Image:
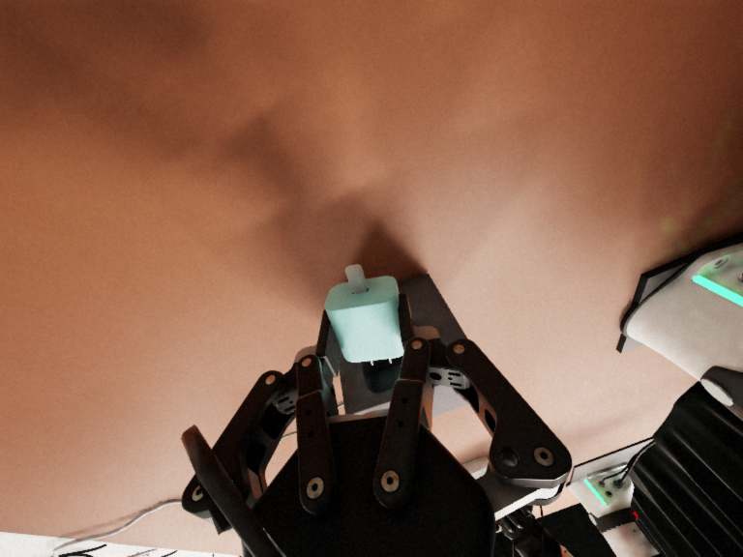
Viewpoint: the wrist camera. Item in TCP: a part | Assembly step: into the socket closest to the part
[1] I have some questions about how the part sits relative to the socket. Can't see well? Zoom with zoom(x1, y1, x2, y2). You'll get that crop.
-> zoom(320, 240, 530, 450)
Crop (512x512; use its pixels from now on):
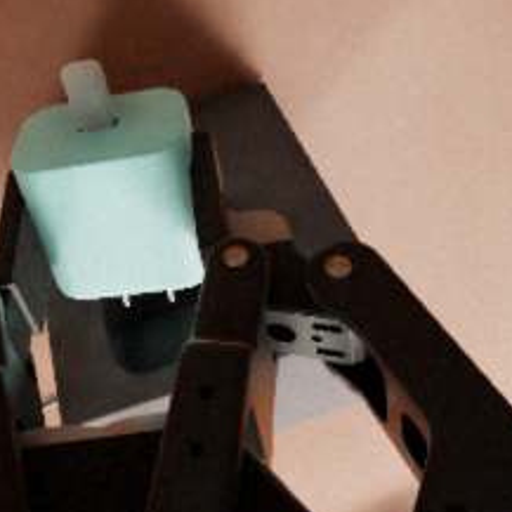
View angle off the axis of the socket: 32 deg
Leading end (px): [150, 296]
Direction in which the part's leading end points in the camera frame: [0.24, 0.85, 0.47]
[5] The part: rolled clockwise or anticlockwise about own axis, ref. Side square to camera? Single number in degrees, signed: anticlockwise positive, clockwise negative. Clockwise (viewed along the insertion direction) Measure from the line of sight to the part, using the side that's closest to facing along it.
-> -16
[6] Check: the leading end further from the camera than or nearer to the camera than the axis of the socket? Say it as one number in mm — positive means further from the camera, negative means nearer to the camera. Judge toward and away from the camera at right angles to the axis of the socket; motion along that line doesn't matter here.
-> -4.3
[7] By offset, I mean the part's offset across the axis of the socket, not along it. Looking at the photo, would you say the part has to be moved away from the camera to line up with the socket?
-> Yes
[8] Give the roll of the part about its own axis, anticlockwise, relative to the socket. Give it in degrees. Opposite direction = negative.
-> -15
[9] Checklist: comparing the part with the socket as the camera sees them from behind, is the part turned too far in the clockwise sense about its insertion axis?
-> Yes
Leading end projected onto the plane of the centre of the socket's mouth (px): [162, 327]
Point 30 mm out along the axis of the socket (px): [159, 248]
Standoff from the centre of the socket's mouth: 17.0 mm
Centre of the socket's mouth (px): [180, 306]
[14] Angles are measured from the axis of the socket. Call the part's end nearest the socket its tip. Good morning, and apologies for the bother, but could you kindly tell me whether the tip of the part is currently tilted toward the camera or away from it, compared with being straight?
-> Toward
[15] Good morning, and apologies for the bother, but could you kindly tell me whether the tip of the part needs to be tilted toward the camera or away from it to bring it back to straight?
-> Away
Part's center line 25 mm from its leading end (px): [129, 228]
